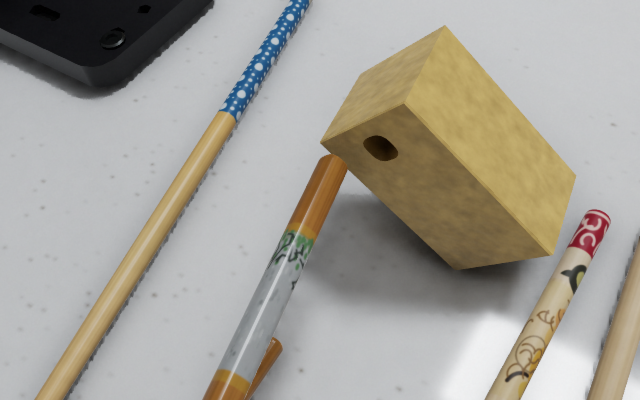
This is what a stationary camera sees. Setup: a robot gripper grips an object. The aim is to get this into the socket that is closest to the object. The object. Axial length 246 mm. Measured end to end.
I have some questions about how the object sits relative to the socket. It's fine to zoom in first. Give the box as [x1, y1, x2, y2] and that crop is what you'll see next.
[250, 70, 420, 240]
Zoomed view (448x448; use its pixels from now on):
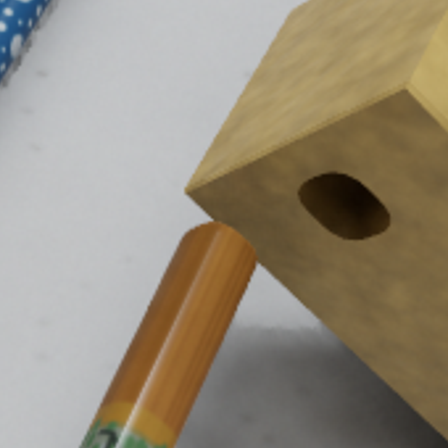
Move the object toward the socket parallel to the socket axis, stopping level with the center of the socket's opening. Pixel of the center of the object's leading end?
[252, 191]
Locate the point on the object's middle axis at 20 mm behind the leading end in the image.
[140, 418]
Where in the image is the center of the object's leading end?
[222, 244]
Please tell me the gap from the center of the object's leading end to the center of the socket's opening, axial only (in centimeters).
0.7 cm
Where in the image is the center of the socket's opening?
[344, 207]
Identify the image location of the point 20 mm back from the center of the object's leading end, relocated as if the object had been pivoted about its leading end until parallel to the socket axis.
[125, 415]
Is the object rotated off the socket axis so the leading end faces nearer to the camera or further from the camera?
further
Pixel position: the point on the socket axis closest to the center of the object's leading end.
[315, 261]
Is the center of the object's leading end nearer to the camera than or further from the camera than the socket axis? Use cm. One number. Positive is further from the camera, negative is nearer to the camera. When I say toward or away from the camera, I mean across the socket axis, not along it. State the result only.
0.5
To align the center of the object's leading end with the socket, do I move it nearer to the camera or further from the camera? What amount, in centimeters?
nearer, 0.5 cm
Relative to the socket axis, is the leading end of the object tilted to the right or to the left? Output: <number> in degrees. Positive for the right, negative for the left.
-4
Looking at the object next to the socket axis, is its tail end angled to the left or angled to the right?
right
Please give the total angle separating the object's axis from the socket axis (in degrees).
4°
